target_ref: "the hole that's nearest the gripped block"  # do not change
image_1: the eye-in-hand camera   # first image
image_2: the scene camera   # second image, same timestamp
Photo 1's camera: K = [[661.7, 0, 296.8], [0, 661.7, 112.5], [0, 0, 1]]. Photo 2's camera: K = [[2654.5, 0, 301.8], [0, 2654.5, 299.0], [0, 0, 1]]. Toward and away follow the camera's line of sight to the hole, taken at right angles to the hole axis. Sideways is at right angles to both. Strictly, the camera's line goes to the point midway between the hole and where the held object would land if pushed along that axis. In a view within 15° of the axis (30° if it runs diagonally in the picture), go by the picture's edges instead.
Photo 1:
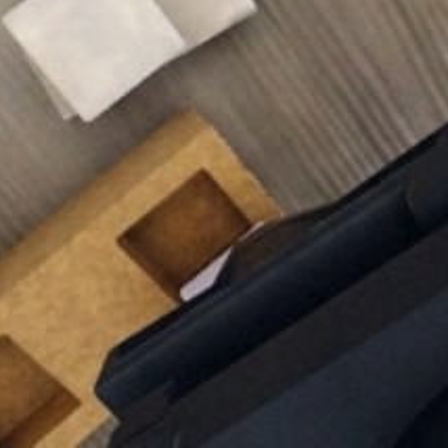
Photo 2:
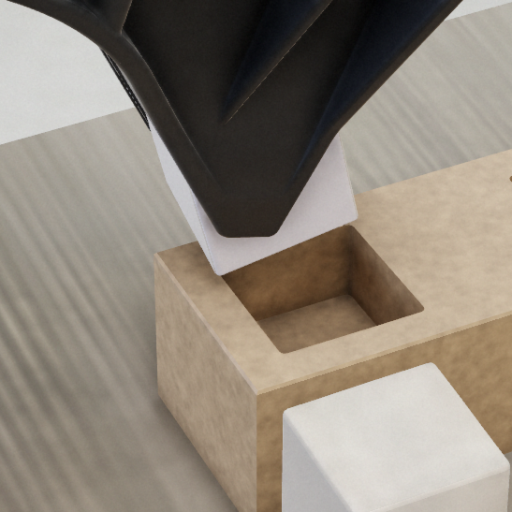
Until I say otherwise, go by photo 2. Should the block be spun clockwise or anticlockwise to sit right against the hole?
anticlockwise
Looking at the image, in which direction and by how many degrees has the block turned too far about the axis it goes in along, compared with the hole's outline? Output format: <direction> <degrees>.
clockwise 6
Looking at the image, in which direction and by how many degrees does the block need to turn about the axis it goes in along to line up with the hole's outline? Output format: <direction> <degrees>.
counterclockwise 6
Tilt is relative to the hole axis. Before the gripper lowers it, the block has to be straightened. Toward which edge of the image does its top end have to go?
Right
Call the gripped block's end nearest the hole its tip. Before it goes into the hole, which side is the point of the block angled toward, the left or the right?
It's angled toward the right.
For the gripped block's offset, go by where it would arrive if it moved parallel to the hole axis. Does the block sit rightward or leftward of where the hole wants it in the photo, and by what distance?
Leftward, 11.0 mm
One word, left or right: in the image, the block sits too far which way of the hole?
left
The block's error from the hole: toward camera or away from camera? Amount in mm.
Away from camera, 16.5 mm.
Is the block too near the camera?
No
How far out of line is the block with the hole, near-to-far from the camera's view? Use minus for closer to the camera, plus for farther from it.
+16.5 mm
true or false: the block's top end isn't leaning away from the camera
true
